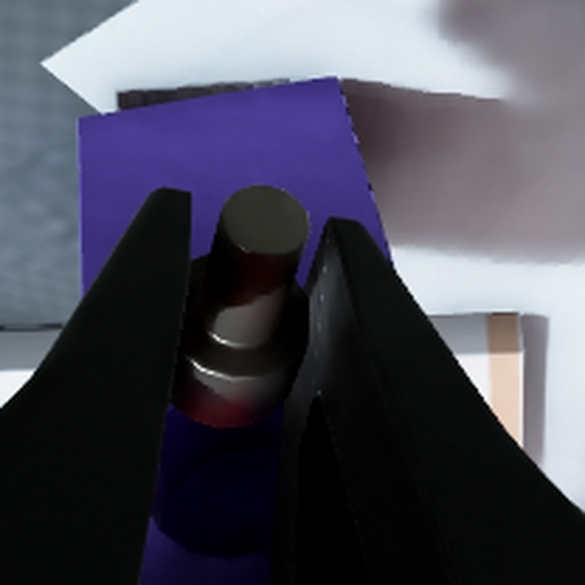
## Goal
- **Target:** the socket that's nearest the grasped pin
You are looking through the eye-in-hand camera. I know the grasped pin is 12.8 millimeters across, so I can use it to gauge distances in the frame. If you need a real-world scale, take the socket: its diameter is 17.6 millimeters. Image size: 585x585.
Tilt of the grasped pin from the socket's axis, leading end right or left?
Left

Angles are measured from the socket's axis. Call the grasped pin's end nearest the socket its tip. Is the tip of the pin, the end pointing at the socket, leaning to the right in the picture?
No

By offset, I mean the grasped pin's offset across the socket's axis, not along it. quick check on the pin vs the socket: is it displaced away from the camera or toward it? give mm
away from the camera, 1.8 mm

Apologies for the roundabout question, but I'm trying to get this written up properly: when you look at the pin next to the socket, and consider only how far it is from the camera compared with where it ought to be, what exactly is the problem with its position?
It's too far from the camera

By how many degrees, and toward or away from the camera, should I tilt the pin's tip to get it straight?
5 degrees, toward the camera.

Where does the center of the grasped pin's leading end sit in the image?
(223, 362)

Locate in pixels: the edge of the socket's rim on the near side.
(252, 555)

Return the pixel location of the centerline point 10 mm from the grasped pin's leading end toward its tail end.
(244, 293)

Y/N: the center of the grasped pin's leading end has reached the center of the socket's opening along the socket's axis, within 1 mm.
No

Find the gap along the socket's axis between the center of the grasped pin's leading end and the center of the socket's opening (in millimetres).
12.7

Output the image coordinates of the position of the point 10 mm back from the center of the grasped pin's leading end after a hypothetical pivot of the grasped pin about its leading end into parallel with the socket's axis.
(210, 288)

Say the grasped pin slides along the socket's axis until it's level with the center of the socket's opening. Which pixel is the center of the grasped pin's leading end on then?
(237, 445)
